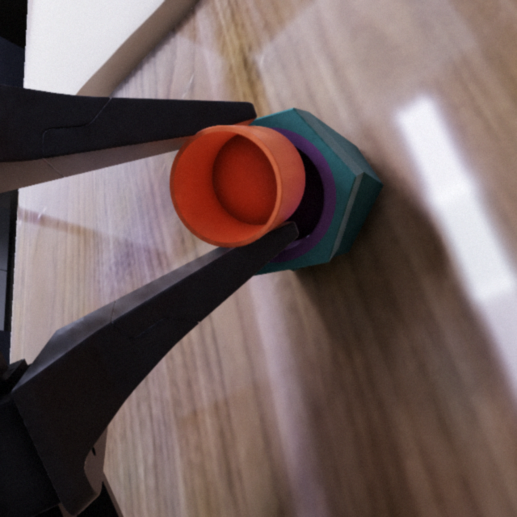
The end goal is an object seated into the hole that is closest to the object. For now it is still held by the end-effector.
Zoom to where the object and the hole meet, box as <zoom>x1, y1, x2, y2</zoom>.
<zoom>100, 50, 410, 360</zoom>
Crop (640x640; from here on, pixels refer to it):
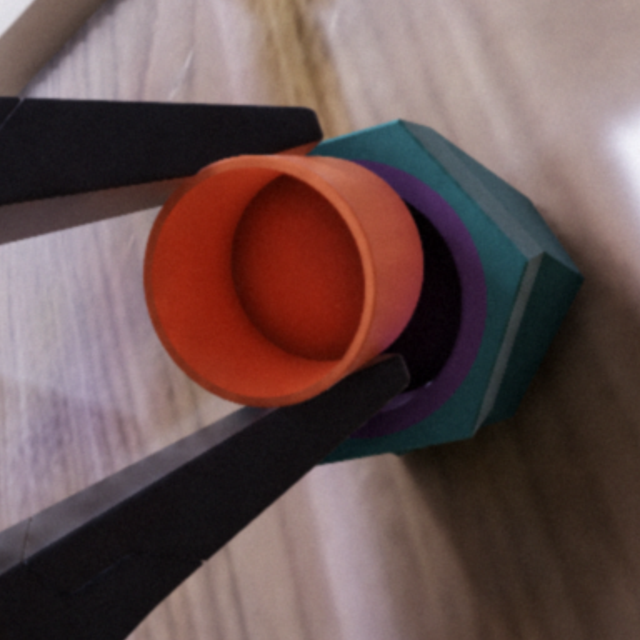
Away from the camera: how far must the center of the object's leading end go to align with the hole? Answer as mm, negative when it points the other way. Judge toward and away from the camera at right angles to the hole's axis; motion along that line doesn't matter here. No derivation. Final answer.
-1.1
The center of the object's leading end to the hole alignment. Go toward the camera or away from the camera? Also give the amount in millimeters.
toward, 1.1 mm
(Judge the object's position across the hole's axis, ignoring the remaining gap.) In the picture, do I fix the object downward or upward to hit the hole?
Fix it downward in the picture.
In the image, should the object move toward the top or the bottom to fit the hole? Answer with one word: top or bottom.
bottom
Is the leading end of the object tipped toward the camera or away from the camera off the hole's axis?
toward
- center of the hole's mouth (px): (347, 303)
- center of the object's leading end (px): (323, 264)
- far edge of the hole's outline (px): (244, 334)
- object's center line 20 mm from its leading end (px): (270, 280)
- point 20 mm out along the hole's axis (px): (302, 320)
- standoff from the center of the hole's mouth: 1.6 mm
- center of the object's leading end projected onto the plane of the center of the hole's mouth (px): (327, 263)
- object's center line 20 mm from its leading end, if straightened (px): (275, 276)
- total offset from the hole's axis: 6.0 mm
